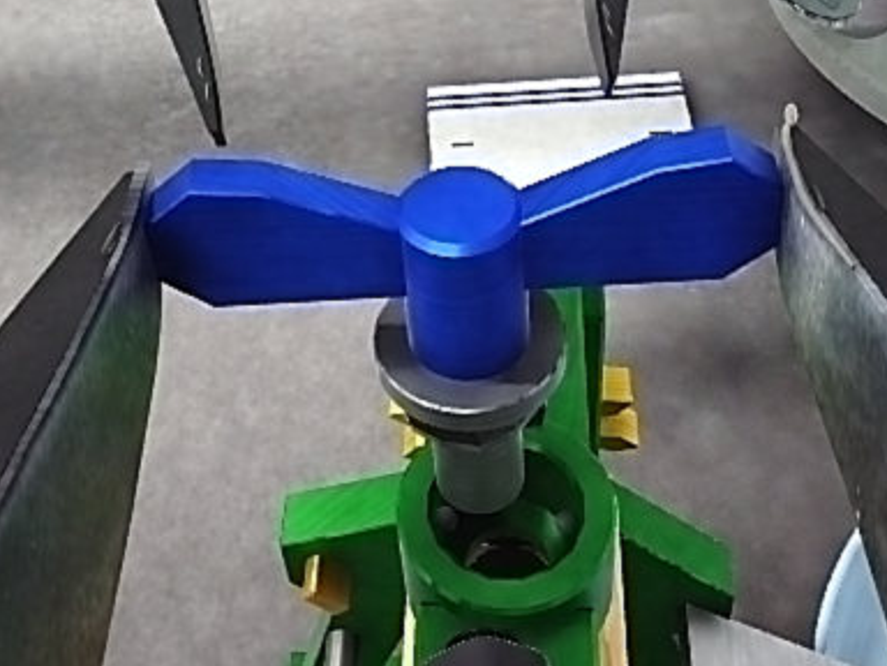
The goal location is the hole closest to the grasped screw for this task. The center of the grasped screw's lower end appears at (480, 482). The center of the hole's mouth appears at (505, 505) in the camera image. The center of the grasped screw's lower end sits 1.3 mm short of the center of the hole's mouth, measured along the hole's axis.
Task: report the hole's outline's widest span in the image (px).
148 px
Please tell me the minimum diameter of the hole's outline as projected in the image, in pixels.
134 px
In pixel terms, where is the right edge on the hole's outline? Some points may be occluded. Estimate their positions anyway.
(580, 504)
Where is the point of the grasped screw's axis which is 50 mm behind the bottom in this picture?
(460, 218)
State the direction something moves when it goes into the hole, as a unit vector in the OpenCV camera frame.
[0.08, 0.74, 0.66]
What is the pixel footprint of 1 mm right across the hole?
7.4
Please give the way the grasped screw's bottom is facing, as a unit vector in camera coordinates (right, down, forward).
[0.10, 0.80, 0.59]
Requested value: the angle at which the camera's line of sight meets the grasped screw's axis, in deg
36°
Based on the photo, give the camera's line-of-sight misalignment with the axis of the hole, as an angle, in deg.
30°
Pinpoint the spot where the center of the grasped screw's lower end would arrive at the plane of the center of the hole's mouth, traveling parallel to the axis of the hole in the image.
(480, 487)
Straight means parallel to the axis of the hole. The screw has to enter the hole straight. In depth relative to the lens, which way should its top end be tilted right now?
Toward the lens
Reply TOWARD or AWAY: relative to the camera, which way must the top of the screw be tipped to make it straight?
TOWARD
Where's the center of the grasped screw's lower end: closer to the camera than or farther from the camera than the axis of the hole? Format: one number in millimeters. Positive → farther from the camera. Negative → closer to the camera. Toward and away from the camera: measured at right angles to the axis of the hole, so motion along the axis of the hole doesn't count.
2.8
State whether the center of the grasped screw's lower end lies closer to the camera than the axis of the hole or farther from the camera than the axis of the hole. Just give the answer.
farther
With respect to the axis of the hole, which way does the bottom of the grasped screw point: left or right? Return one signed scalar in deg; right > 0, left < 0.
1
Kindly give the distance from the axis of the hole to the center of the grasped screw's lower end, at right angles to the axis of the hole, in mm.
4.3 mm
